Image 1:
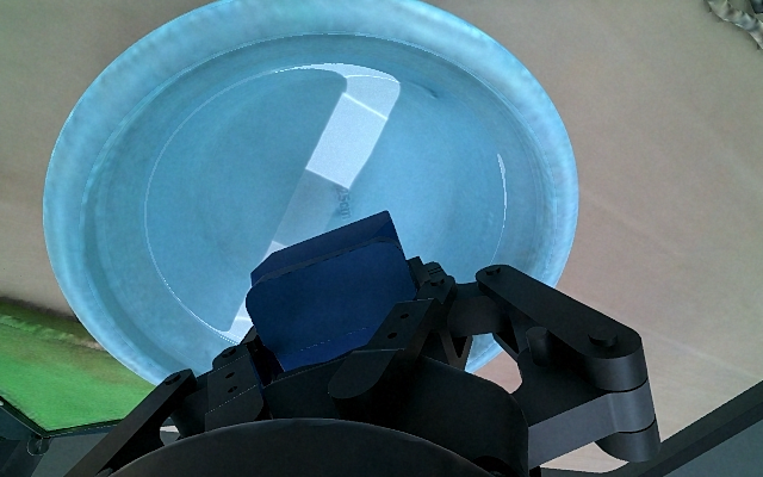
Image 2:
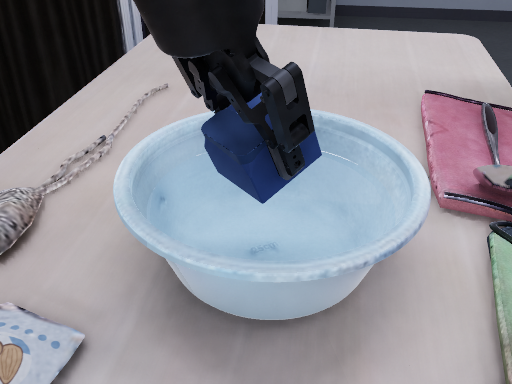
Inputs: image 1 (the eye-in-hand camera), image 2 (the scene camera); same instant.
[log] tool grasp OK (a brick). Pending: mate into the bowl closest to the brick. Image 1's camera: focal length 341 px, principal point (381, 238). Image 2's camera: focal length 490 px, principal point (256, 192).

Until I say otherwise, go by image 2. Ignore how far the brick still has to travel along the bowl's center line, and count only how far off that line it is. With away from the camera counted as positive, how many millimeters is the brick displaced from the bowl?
1.2 mm
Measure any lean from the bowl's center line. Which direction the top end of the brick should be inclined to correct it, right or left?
It should be inclined to the right.
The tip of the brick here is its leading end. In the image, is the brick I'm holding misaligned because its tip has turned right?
Yes
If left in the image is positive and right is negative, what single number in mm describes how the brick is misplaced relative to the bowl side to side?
+2.4 mm
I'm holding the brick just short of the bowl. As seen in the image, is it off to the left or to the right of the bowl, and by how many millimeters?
To the left, 2.4 mm
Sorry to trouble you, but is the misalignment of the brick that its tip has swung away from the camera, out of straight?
Yes
